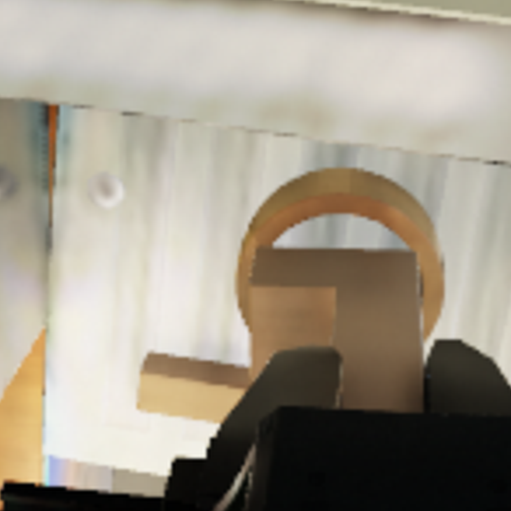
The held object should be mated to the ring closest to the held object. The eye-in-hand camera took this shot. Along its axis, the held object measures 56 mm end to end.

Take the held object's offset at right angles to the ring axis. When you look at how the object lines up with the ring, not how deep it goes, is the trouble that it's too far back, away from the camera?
Yes

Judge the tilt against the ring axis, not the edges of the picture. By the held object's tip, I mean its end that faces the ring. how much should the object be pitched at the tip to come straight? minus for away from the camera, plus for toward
-5°

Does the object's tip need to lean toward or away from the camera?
It needs to lean away from the camera.
